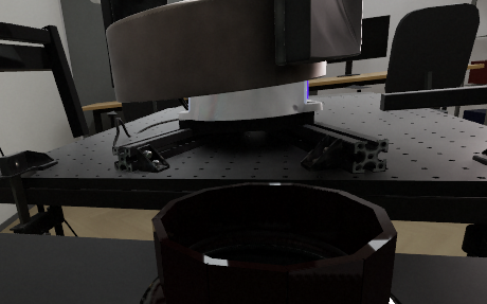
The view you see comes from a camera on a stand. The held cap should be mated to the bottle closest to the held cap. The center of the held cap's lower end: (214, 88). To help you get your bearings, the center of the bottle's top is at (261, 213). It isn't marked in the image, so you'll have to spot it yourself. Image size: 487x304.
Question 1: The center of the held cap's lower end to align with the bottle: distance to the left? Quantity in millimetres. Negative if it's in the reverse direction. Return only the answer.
-10.0

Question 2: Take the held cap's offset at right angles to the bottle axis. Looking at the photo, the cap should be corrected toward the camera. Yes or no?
Yes

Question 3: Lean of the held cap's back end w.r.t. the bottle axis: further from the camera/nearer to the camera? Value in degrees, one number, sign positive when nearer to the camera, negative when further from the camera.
1

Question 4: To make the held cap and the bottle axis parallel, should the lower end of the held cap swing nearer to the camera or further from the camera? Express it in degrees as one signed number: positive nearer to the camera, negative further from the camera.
1

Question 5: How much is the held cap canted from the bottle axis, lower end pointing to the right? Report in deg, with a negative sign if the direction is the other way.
1

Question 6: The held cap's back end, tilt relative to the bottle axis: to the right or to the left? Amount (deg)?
left, 1°

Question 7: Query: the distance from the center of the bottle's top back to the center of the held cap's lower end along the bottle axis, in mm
26.3 mm

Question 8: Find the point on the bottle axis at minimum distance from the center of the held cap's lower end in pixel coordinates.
(259, 88)

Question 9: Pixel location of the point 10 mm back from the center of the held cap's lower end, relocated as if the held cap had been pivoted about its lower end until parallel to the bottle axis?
(212, 49)

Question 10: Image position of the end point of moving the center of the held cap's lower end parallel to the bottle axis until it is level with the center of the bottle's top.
(219, 180)
